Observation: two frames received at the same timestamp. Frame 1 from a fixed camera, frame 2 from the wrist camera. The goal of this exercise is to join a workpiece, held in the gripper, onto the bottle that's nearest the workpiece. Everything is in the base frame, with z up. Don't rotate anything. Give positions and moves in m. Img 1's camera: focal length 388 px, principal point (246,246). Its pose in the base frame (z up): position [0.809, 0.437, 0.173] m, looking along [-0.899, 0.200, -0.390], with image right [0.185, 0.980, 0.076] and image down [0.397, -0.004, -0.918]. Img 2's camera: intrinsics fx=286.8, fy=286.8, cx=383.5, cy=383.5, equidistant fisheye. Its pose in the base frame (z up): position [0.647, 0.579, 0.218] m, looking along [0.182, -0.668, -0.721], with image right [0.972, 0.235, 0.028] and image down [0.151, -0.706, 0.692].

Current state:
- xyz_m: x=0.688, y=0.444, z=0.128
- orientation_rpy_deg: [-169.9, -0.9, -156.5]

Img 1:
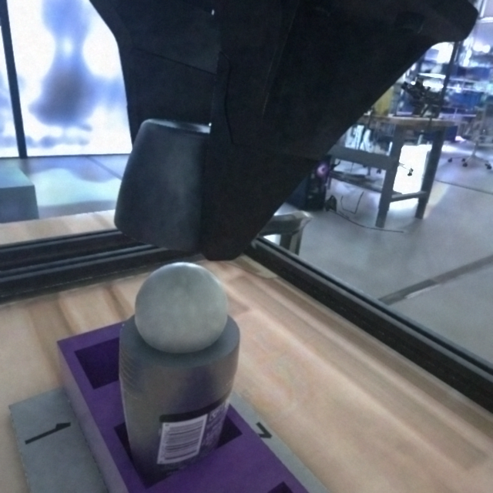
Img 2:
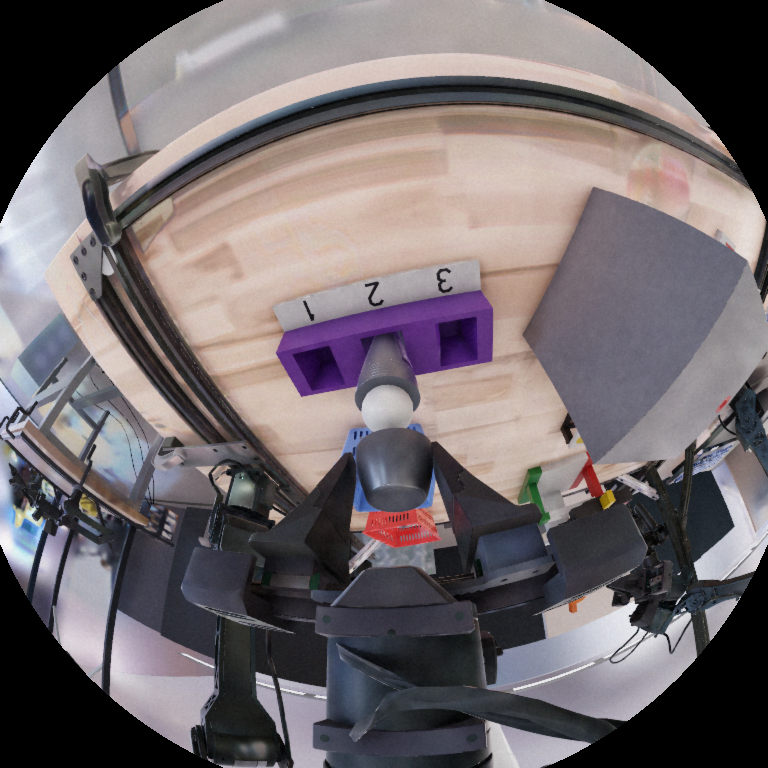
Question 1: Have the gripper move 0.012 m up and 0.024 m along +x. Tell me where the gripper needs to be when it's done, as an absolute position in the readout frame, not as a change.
x=0.712, y=0.444, z=0.140
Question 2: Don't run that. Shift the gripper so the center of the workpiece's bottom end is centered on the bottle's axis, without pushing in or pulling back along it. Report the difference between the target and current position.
x=-0.003, y=-0.001, z=0.000
